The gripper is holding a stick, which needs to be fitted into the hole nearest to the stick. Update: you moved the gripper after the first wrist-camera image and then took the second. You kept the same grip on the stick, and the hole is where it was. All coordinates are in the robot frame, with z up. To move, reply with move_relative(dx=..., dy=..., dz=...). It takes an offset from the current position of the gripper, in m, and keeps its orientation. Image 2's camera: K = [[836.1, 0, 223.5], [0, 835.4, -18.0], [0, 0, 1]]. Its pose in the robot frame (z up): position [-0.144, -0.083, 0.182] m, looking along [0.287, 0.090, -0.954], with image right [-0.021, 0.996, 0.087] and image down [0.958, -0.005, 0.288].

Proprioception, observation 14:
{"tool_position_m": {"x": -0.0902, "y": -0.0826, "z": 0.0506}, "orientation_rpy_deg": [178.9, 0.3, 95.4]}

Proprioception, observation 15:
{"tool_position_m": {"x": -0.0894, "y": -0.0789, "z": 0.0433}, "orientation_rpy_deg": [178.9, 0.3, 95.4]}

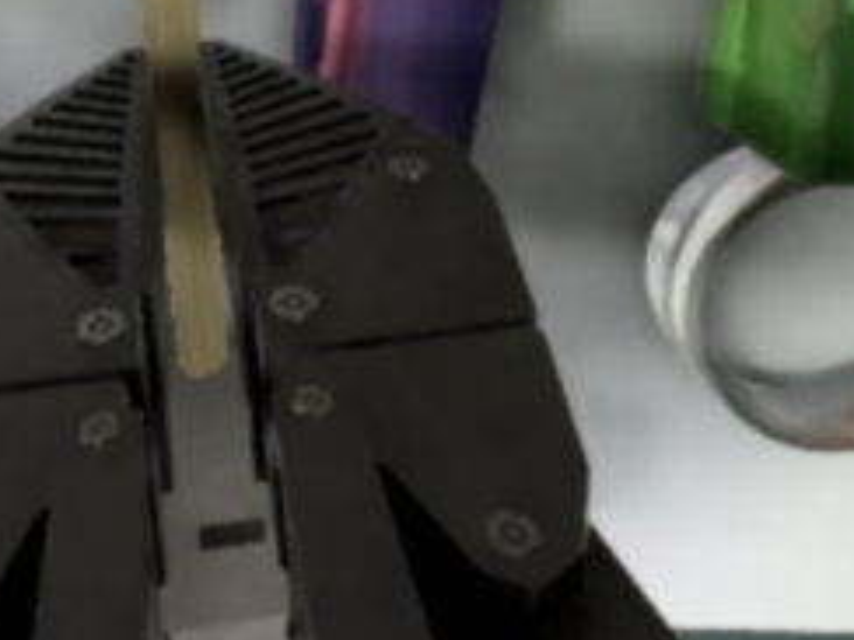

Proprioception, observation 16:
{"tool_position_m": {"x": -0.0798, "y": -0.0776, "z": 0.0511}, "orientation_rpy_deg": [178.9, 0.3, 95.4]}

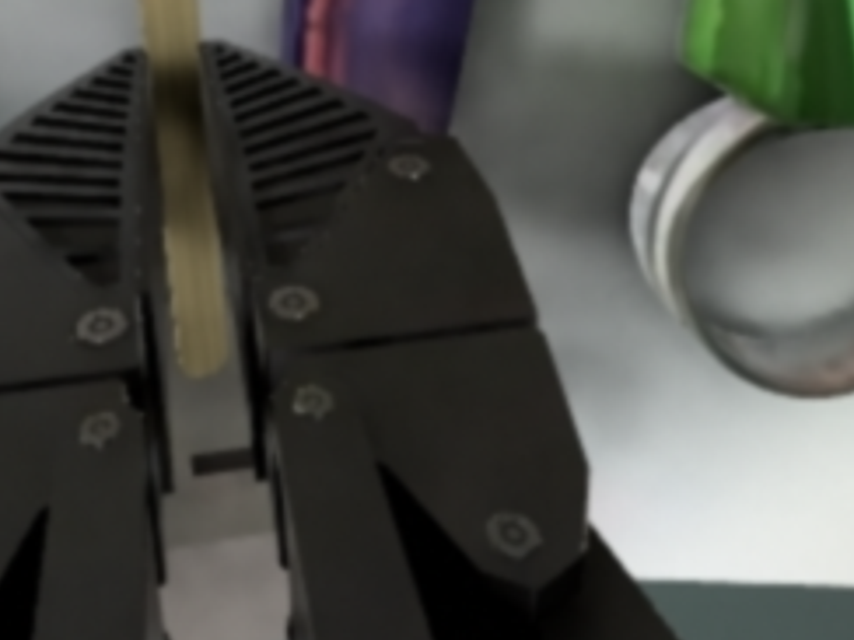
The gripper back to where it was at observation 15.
move_relative(dx=-0.0096, dy=-0.0013, dz=-0.0078)

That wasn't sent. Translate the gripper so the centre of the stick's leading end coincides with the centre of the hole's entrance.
move_relative(dx=0.0214, dy=0.0040, dz=0.0004)
